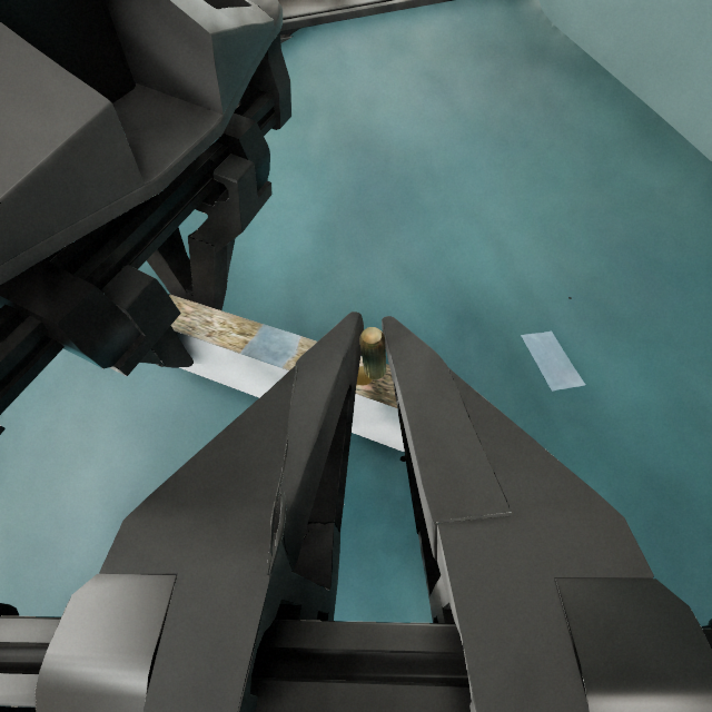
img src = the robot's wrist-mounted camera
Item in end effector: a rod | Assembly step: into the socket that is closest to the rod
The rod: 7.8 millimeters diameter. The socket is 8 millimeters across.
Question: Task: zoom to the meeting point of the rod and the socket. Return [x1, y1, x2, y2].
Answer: [300, 290, 420, 410]
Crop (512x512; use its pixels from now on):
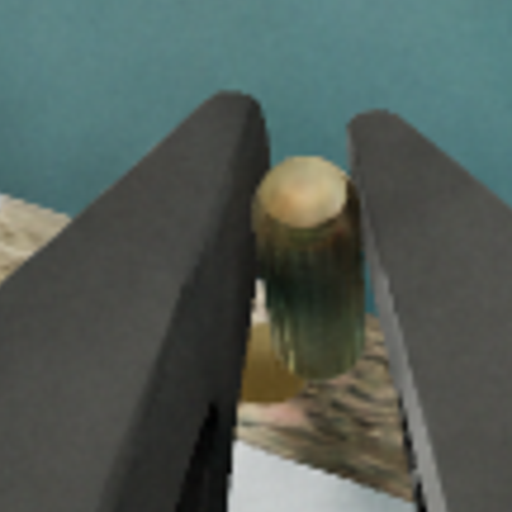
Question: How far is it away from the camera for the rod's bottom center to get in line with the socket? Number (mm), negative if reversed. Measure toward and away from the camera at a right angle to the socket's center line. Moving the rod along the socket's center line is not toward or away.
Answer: 2
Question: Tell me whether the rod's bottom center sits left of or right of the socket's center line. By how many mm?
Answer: 5 mm right
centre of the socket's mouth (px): [265, 364]
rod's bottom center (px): [320, 350]
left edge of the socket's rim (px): [219, 368]
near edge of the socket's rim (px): [269, 406]
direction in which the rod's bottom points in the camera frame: [0.09, 0.50, 0.86]
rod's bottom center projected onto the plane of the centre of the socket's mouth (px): [322, 381]
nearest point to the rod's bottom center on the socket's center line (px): [261, 333]
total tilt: 1 degree
